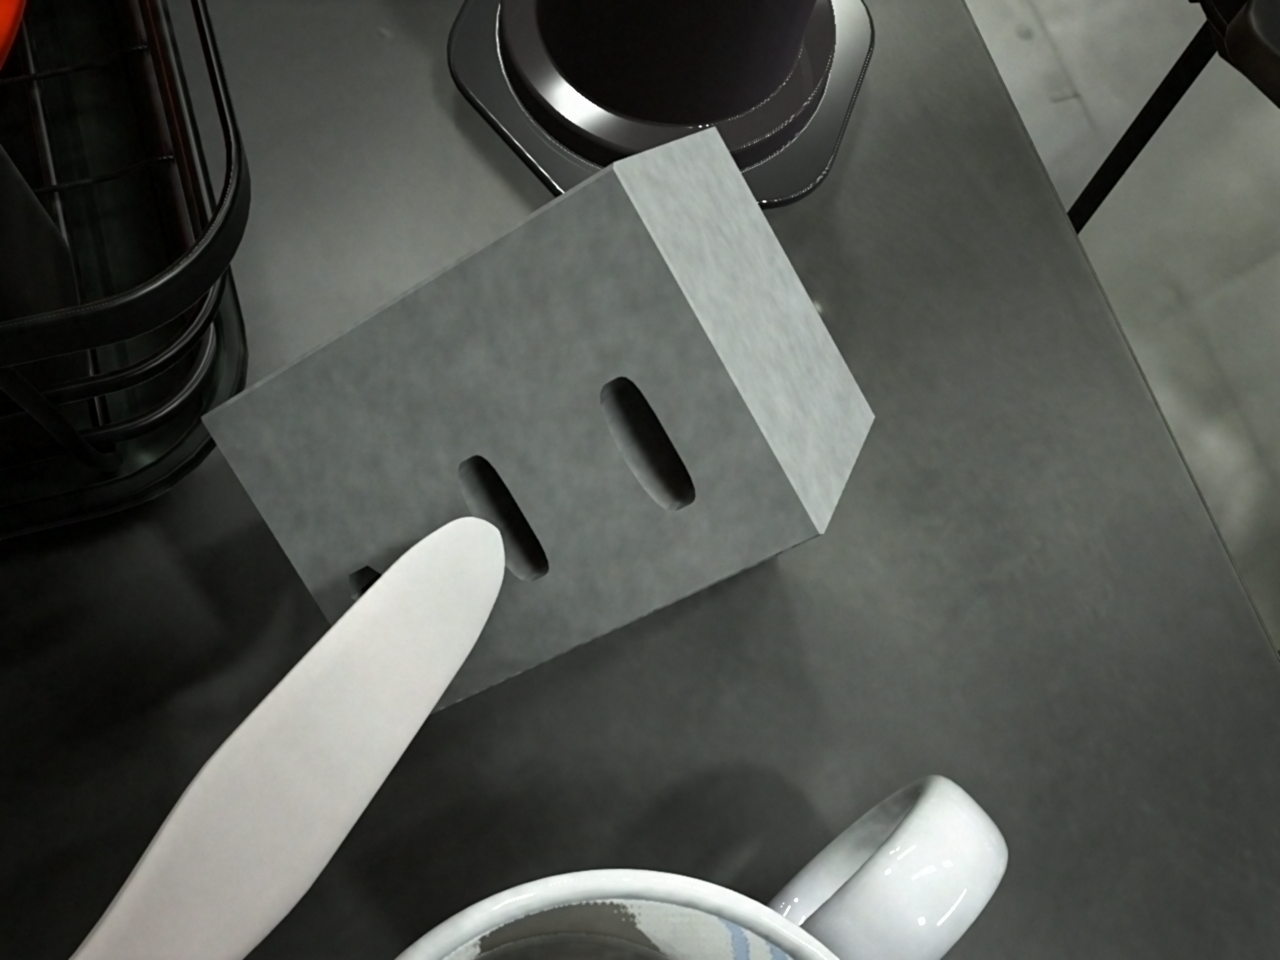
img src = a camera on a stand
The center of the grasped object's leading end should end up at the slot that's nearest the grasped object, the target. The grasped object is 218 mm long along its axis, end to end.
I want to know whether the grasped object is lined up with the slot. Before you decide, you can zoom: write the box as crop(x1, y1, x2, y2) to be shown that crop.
crop(220, 320, 690, 790)
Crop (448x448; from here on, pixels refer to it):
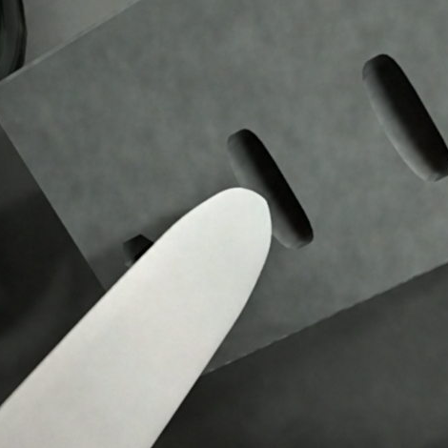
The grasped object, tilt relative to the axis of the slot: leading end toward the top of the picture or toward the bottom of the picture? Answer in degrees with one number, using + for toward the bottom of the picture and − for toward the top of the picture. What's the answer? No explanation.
-5
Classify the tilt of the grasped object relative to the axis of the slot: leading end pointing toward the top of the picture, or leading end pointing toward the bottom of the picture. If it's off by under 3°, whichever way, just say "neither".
Up
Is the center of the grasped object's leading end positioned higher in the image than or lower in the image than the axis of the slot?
Higher
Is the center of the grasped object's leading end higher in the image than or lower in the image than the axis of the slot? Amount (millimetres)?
4.4 mm higher
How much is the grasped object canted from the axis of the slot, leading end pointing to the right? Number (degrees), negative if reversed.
-2
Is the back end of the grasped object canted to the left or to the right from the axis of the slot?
Right
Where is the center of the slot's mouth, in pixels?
(267, 191)
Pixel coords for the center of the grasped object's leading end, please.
(260, 203)
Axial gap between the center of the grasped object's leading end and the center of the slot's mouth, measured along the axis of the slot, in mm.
15.8 mm
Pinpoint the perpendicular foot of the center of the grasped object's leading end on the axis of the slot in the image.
(225, 229)
